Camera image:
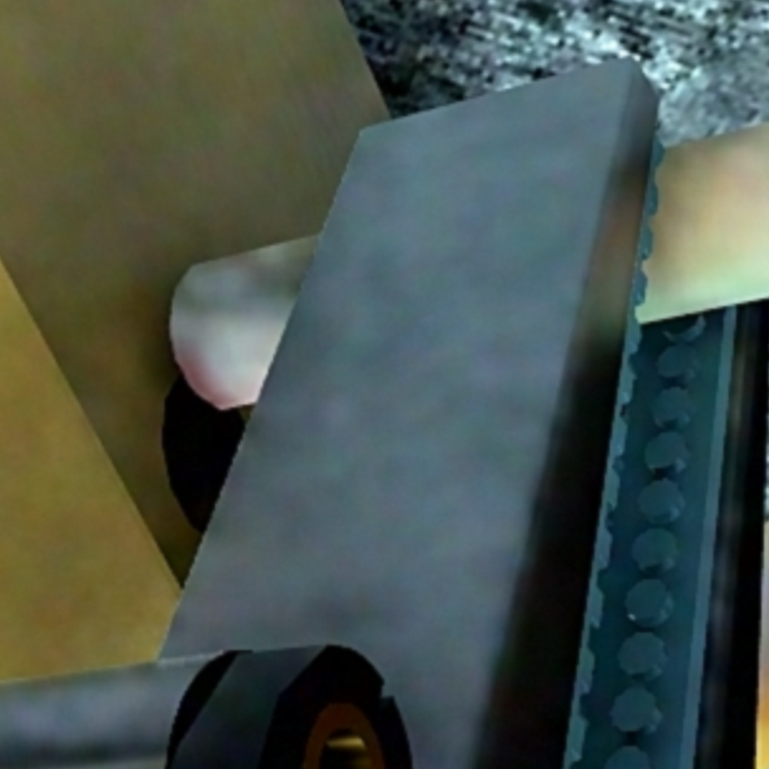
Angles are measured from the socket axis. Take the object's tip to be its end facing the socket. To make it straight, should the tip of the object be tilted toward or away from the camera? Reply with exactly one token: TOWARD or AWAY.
TOWARD
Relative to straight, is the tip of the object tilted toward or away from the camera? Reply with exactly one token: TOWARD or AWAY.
AWAY
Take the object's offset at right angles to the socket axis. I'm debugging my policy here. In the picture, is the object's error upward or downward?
Upward
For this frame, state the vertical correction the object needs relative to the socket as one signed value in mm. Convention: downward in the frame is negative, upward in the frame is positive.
-9.7 mm
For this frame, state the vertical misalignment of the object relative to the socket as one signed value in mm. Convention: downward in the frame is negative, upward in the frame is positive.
+9.7 mm
